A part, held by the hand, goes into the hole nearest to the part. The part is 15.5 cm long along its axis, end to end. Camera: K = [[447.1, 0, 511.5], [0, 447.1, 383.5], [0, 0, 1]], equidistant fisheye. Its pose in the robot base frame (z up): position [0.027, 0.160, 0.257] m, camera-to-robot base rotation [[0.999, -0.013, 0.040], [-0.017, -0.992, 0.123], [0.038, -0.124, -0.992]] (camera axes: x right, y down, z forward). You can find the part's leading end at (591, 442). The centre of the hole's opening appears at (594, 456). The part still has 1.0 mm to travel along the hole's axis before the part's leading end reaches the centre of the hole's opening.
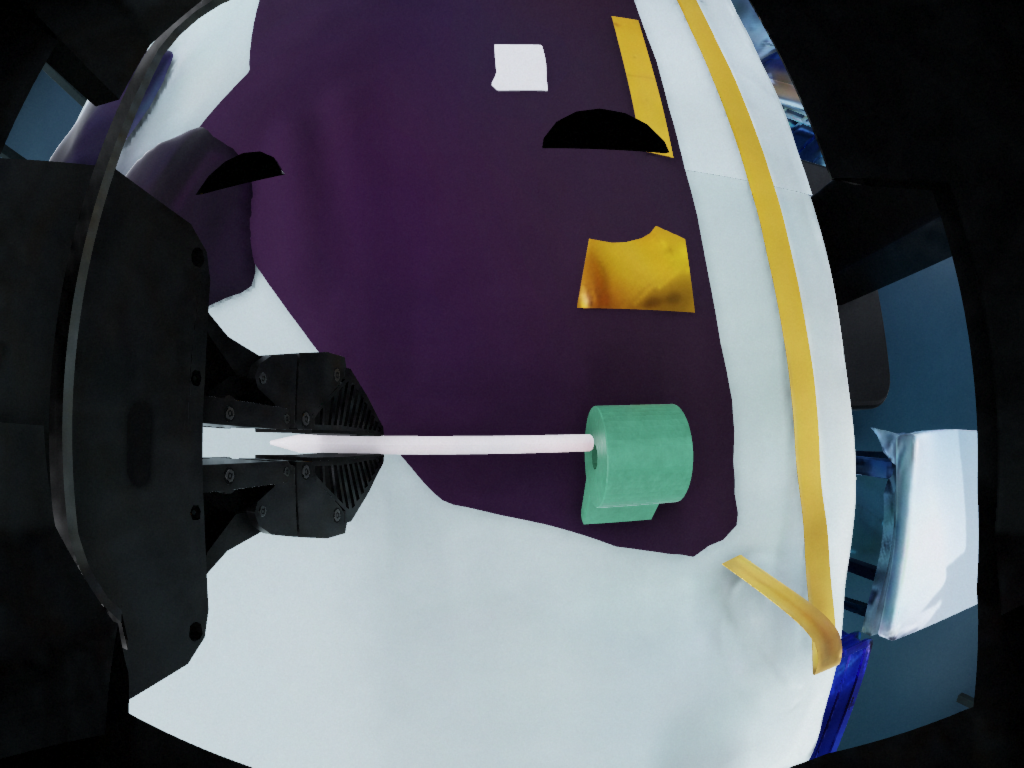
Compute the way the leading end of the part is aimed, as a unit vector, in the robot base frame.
[0.99, 0.00, -0.15]
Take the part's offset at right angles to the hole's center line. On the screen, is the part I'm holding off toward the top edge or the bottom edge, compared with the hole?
top
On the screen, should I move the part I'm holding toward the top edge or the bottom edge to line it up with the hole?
bottom
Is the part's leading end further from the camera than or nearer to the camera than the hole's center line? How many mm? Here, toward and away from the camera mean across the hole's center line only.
Can't tell exactly from this view: probably between 6.0 mm nearer and 4.0 mm further. A closer look or another angle would help.
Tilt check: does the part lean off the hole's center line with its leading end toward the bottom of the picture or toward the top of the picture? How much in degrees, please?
0°
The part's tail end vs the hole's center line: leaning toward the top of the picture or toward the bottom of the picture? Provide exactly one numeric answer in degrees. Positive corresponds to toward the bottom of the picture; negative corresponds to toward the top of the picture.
0
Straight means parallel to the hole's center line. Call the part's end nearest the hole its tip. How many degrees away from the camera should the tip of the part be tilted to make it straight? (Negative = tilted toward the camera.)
-9°
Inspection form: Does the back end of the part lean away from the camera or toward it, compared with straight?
The back end leans 9° toward the camera.
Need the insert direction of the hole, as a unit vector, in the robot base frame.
[1.00, 0.00, 0.00]
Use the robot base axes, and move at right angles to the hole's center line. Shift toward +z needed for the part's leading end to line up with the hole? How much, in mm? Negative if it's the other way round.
+1.8
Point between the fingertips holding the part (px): (356, 444)
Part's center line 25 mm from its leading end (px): (542, 443)
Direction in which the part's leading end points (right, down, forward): [0.98, 0.01, 0.19]
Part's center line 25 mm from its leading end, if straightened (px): (541, 444)
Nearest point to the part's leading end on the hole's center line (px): (592, 457)
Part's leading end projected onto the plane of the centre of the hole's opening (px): (593, 442)
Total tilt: 9°
